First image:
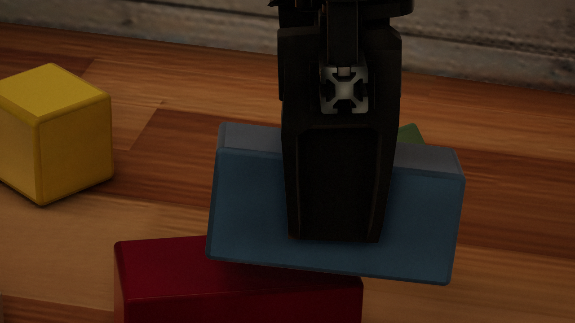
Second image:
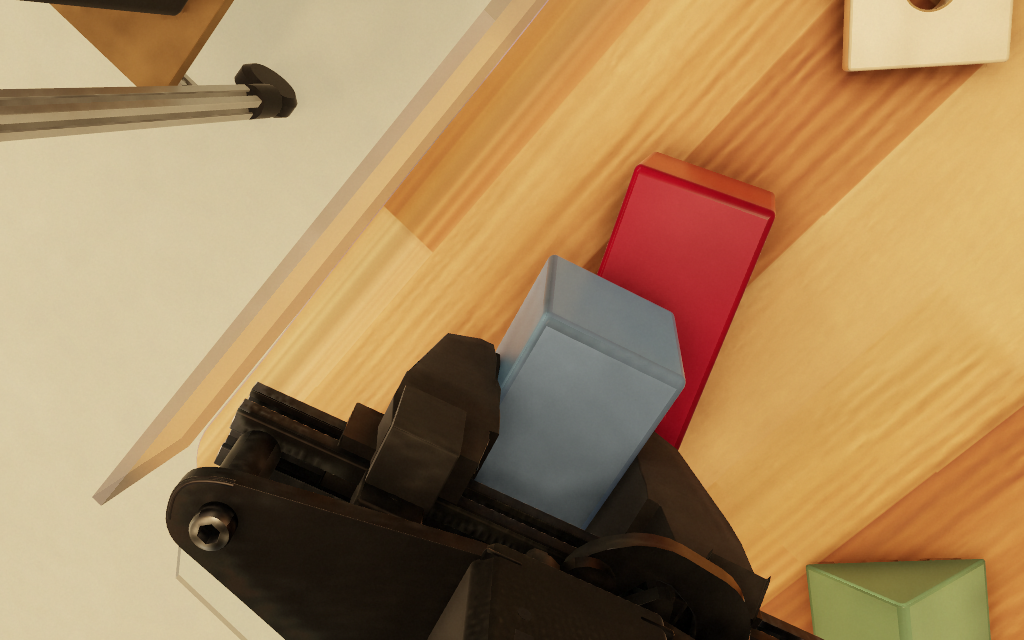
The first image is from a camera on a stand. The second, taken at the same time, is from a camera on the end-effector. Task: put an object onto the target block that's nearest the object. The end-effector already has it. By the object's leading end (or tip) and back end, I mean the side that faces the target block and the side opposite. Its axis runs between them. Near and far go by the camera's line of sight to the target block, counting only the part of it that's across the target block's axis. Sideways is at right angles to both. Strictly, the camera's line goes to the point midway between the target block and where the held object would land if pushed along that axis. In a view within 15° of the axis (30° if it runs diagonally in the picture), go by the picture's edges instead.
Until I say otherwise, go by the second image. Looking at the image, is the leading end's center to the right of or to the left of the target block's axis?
Left
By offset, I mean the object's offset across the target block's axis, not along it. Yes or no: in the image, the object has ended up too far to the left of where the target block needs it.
Yes
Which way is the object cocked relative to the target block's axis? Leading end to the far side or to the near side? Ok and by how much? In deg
6° to the near side
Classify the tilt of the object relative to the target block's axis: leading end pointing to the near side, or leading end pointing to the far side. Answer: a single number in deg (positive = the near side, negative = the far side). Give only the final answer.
6
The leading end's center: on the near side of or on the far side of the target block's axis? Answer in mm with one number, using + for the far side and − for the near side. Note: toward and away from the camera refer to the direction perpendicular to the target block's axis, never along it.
21.9
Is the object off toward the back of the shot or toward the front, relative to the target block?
Toward the back
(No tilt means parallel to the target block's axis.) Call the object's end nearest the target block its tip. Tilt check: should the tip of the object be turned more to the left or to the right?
right
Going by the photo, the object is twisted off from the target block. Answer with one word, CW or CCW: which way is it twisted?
CW
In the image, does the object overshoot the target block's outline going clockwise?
Yes.
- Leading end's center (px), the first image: [325, 256]
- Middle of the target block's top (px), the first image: [236, 260]
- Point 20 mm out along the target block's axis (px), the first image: [237, 192]
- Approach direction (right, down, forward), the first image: [-0.02, 0.88, 0.48]
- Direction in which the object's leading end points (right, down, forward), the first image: [-0.12, 0.96, 0.25]
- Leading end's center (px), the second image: [544, 396]
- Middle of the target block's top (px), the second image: [652, 326]
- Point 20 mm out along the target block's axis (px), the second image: [640, 353]
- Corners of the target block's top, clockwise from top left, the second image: [634, 162], [779, 213], [669, 477], [541, 425]
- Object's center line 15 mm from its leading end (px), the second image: [539, 437]
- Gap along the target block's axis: 8.8 mm
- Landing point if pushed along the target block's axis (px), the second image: [553, 383]
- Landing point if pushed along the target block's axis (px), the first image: [324, 287]
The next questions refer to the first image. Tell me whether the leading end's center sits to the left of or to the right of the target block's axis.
Right
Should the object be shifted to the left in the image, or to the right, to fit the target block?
It should be shifted to the left.
